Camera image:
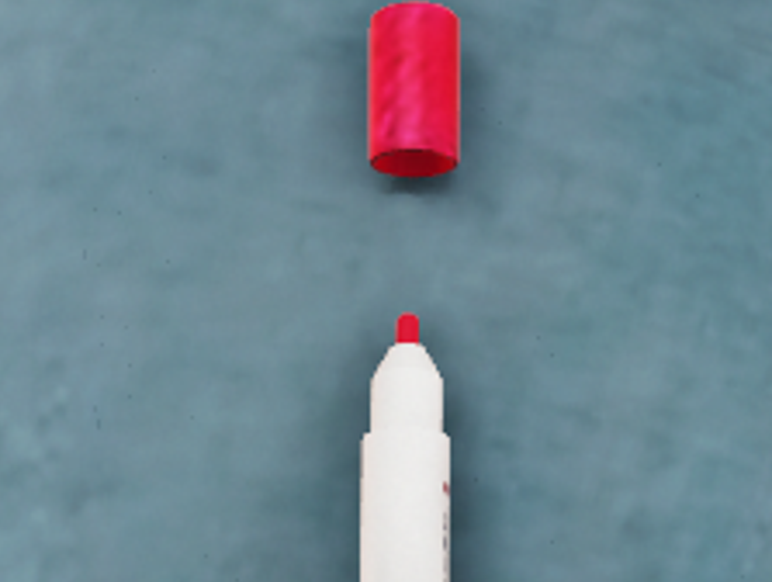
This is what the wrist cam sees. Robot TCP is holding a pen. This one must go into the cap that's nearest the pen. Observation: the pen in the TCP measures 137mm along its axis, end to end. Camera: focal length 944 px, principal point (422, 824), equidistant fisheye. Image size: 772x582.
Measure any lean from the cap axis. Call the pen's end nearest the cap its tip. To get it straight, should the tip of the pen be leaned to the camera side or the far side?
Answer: Lean it 16° to the camera side.
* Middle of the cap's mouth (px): (414, 164)
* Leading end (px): (407, 315)
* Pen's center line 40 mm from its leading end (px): (404, 529)
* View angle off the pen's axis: 63 degrees
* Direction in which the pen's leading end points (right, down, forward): [0.01, -1.00, -0.07]
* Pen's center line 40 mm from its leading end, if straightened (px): (407, 535)
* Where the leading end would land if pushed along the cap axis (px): (408, 167)
